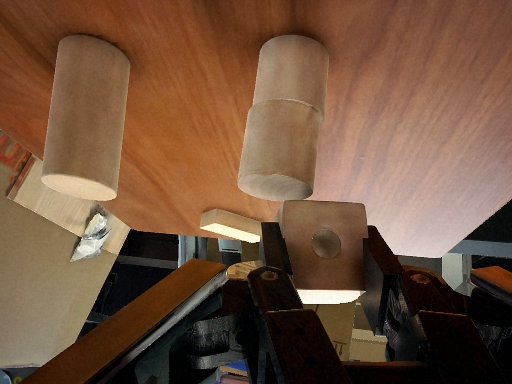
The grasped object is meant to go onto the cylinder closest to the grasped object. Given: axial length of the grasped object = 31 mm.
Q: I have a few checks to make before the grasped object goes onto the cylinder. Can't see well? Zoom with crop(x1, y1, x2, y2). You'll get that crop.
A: crop(230, 130, 470, 370)
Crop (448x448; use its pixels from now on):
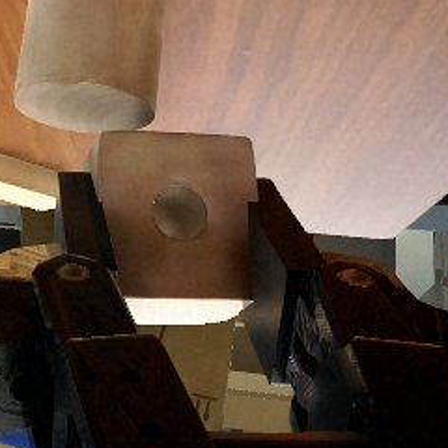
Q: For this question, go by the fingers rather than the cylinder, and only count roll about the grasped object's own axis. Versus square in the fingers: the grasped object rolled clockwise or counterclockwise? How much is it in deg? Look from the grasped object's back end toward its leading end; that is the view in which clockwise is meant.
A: Clockwise, 3°
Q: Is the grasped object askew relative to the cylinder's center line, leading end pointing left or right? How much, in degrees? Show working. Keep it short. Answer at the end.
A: Leading end at (159, 156)
30 mm back along its center line: (164, 310)
If it were straight, that would be at (146, 310)
The difference has a component of 17.6 px right
At about 5.45 px/mm, that's 17.6 / 5.45 = 3.2 mm
Its back end leans asin(3.2 / 30) = 6° that way, so its leading end points left
So: Left, 6°
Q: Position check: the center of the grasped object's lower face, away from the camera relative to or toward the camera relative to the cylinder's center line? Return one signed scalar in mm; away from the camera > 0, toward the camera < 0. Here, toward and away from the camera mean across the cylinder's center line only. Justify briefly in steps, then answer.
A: Leading end at (159, 156), cylinder at (83, 110)
Gap along the axis ≈ 7.7 mm
Pushed straight on, it lands at (162, 120)
Its miss has a component of 2.0 px away from the camera
Scale that way ≈ 1.69 px/mm
Offset = 2.0 / 1.69 = 1.2 mm
So: +1.2
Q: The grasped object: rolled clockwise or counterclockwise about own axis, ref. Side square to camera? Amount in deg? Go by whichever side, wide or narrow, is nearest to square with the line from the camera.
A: Clockwise, 13°
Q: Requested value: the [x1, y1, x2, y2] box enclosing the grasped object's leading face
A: [76, 127, 254, 181]
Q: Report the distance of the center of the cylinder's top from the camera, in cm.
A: 17.7 cm
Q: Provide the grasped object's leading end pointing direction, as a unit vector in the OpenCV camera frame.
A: [0.01, -0.93, 0.37]
